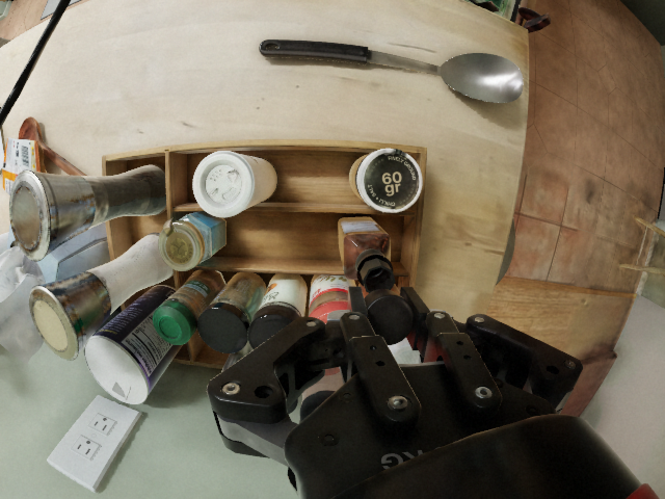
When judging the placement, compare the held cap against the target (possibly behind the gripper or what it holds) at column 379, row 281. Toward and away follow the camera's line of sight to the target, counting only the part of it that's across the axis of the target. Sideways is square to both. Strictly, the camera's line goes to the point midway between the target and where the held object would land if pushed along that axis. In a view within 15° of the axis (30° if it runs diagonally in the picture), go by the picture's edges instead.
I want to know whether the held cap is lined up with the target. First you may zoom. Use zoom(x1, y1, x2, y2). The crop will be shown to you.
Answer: zoom(300, 260, 420, 380)
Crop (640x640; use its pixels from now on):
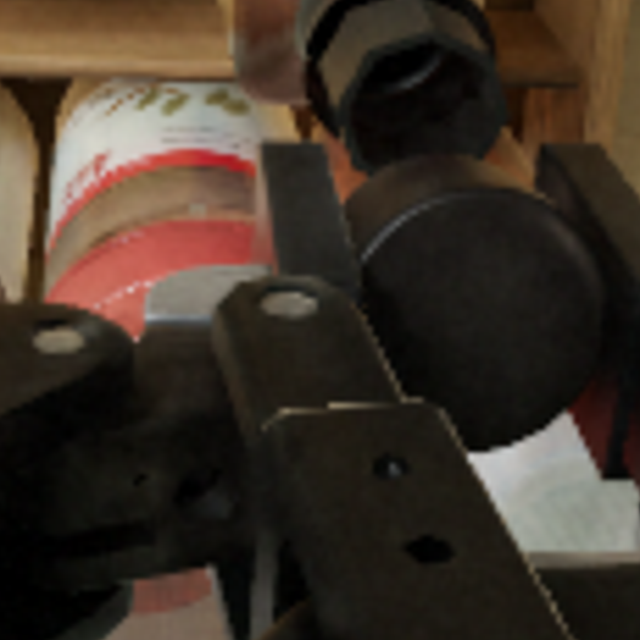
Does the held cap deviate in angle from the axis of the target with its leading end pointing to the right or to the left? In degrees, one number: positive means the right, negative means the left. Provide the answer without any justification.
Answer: -5.2
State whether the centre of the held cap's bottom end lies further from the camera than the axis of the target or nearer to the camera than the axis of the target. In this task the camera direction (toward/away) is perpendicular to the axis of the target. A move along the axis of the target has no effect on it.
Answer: further
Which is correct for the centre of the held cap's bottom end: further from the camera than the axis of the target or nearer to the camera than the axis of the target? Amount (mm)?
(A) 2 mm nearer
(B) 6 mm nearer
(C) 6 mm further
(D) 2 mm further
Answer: C
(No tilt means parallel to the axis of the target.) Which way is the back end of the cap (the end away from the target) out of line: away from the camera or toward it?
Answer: Toward it
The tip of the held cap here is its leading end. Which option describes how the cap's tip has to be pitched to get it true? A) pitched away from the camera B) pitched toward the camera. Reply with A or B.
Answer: B
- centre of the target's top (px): (422, 113)
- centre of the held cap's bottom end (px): (436, 272)
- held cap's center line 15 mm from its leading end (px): (466, 310)
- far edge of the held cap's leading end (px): (484, 372)
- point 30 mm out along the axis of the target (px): (475, 220)
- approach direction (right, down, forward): [-0.03, -0.26, 0.96]
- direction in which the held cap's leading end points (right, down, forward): [-0.03, -0.04, 1.00]
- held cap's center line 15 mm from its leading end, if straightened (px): (464, 341)
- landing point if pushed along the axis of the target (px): (395, 173)
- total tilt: 12.7°
